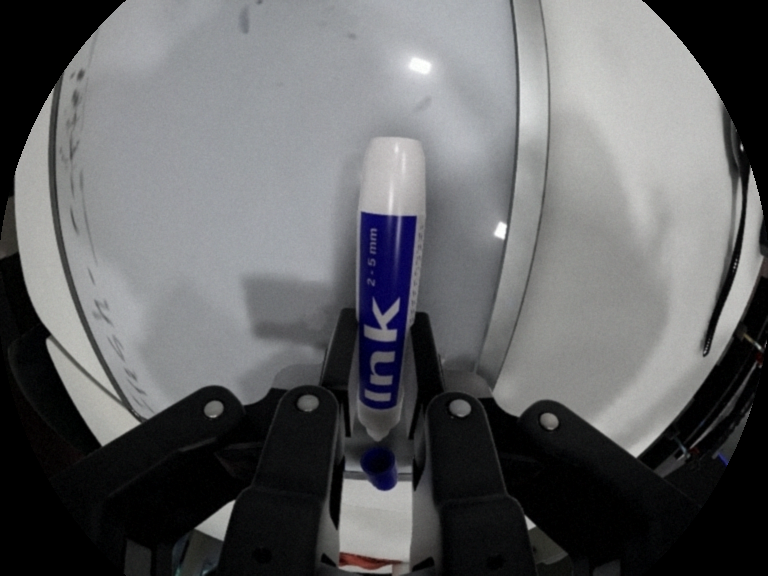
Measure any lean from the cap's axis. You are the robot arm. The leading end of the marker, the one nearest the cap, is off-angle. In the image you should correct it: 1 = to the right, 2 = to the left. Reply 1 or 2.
1
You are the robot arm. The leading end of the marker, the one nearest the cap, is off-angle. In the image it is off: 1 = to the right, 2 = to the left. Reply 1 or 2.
2
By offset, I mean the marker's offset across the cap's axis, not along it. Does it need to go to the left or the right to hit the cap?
left
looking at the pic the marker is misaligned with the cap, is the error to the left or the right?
to the right
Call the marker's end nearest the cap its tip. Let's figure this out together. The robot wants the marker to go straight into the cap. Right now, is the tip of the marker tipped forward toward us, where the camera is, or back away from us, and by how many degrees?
Back away from us, 4 degrees.
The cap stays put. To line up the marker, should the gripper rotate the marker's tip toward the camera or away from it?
Rotate the tip 4° toward the camera.
